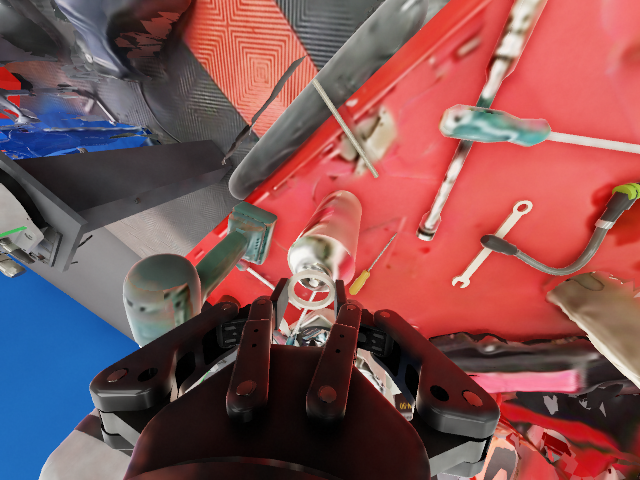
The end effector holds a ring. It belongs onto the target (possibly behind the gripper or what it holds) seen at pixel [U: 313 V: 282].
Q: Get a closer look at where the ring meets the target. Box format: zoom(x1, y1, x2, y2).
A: zoom(260, 240, 360, 340)
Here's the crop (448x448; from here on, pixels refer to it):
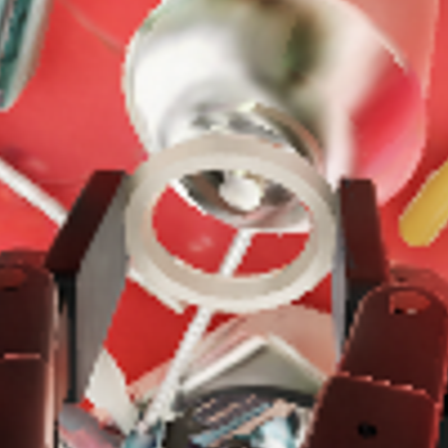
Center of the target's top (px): (240, 192)
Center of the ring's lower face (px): (232, 215)
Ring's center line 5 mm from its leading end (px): (229, 235)
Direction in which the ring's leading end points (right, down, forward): [0.05, -0.50, 0.86]
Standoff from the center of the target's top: 5.8 mm
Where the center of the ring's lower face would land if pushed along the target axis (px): (240, 194)

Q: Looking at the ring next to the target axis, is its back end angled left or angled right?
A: Right

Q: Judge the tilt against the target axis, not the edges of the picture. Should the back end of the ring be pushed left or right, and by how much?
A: Left, 9°

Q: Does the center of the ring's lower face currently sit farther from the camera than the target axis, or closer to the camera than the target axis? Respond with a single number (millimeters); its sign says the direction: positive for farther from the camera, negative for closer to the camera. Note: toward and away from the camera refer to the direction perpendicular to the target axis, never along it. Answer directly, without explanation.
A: +0.4
